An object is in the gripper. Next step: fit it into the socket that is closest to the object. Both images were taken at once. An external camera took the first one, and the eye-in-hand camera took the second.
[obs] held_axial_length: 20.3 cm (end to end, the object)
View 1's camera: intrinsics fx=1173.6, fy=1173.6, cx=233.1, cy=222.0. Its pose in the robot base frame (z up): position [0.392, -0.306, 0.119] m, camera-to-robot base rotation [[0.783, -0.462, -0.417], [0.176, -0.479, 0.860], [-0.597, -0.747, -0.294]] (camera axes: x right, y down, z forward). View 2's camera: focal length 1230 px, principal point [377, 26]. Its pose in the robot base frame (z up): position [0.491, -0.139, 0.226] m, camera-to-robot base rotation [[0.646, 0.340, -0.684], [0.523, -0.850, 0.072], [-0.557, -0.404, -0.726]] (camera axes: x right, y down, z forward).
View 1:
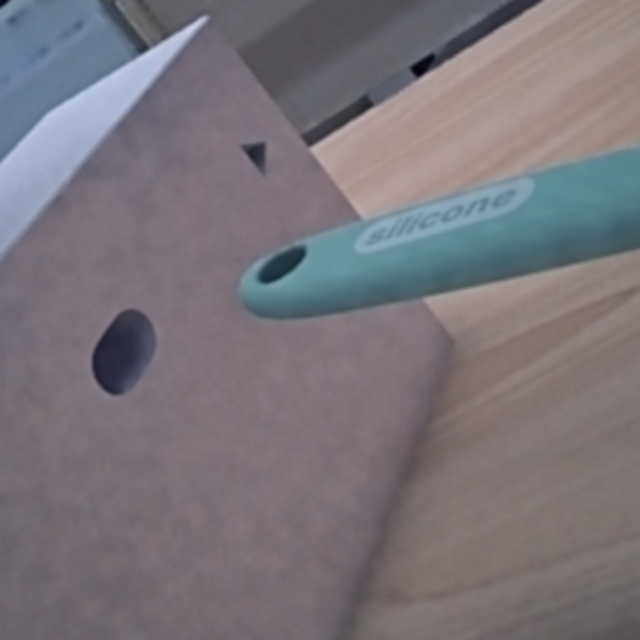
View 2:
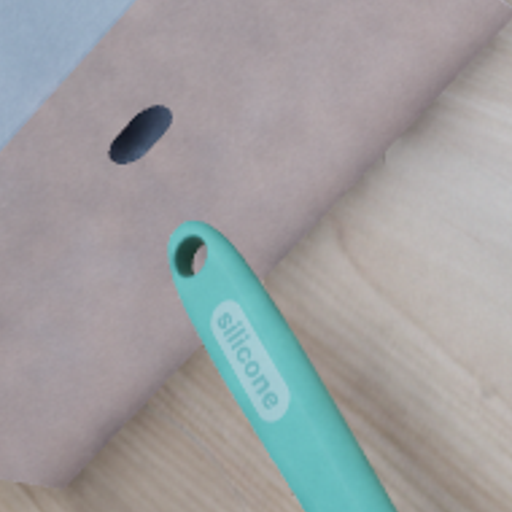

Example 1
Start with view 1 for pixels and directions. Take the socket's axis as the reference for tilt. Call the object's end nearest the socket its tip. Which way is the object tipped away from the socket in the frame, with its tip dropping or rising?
rising

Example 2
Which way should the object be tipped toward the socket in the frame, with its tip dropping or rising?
dropping

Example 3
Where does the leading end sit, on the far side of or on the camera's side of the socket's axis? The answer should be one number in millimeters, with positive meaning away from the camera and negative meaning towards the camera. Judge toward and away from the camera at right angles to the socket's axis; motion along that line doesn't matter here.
-1.9

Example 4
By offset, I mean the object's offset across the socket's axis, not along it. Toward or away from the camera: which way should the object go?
Away from the camera

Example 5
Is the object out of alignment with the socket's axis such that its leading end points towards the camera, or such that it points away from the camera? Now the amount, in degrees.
2 deg towards

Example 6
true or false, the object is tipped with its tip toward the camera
true
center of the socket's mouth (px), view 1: [125, 351]
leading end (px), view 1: [246, 292]
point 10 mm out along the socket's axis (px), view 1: [169, 334]
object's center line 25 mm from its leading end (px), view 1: [402, 253]
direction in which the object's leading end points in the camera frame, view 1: [-0.76, 0.22, 0.61]
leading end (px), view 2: [181, 228]
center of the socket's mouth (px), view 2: [140, 135]
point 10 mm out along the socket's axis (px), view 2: [158, 166]
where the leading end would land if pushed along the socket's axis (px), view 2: [129, 134]
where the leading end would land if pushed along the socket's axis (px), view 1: [112, 343]

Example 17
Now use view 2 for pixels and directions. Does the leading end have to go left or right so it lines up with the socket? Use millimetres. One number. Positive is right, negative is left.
1.9

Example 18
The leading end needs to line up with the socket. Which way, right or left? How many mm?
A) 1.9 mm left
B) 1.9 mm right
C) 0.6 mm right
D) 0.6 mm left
B

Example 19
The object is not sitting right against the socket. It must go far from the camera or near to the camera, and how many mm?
Far from the camera, by 1.8 mm.

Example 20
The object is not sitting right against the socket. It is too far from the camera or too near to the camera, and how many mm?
Too near to the camera, by 1.8 mm.
